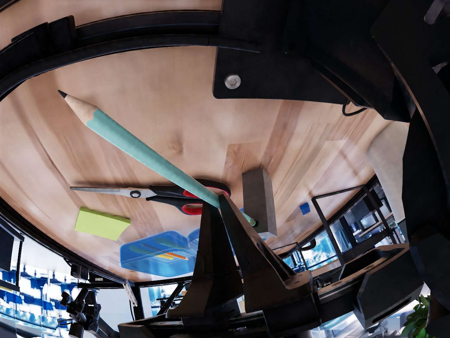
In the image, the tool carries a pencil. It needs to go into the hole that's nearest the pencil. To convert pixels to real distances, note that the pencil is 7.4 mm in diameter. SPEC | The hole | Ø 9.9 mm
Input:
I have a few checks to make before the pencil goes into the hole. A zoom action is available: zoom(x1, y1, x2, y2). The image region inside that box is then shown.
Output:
zoom(200, 170, 300, 270)
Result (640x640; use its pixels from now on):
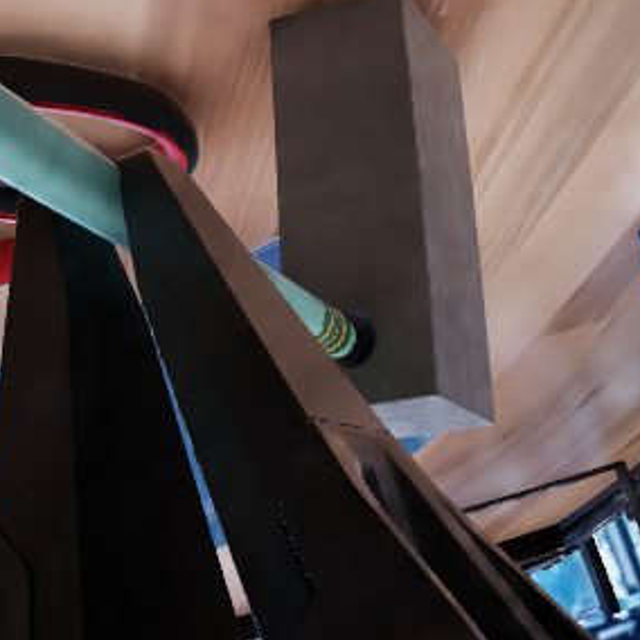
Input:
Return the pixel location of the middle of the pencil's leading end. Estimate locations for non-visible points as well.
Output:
(338, 338)
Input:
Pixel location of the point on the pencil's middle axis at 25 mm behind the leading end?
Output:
(289, 309)
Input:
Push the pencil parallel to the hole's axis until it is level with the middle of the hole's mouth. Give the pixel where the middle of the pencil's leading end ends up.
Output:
(342, 341)
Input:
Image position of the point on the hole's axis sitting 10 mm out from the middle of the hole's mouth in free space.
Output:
(323, 326)
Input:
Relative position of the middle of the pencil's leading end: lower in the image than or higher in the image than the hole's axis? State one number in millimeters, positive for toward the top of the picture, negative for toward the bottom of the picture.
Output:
-0.5
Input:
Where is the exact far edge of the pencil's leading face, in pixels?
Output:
(322, 330)
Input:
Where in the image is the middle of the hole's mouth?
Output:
(346, 339)
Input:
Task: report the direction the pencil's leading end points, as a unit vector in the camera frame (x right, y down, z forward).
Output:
[0.41, 0.41, 0.81]
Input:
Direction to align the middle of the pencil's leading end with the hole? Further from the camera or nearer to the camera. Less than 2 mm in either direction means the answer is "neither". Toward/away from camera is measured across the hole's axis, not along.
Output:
neither
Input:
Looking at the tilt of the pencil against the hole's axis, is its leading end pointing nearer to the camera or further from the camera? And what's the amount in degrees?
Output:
6° further
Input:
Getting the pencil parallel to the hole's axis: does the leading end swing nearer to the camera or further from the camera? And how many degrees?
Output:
6° nearer
